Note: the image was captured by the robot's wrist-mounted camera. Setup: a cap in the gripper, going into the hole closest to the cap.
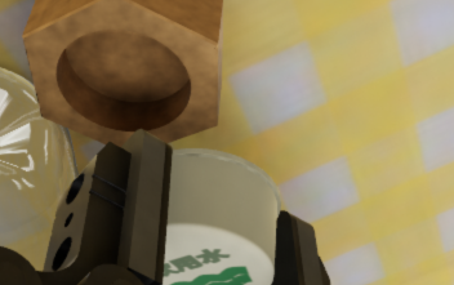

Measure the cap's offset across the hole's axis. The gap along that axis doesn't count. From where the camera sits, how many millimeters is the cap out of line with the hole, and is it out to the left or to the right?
22.4 mm, to the right
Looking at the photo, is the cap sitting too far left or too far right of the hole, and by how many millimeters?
Too far right, 22.4 mm
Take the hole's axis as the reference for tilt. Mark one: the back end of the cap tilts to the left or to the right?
left
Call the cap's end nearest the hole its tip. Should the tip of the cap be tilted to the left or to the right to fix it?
The tip should be tilted to the left.
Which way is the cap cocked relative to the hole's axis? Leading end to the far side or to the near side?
near side
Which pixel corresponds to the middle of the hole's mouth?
[123, 84]
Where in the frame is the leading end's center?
[206, 195]
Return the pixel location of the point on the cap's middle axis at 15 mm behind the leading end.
[196, 256]
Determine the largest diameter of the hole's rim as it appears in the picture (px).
137 px
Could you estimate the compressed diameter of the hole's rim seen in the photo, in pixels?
99 px
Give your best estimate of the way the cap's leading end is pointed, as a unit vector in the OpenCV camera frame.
[0.16, -0.80, 0.58]
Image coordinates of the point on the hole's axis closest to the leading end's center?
[100, 183]
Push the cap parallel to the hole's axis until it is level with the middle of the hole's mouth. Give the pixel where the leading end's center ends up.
[217, 94]
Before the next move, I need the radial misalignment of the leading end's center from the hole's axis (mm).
22.5 mm
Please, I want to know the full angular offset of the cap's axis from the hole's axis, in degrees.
4 deg
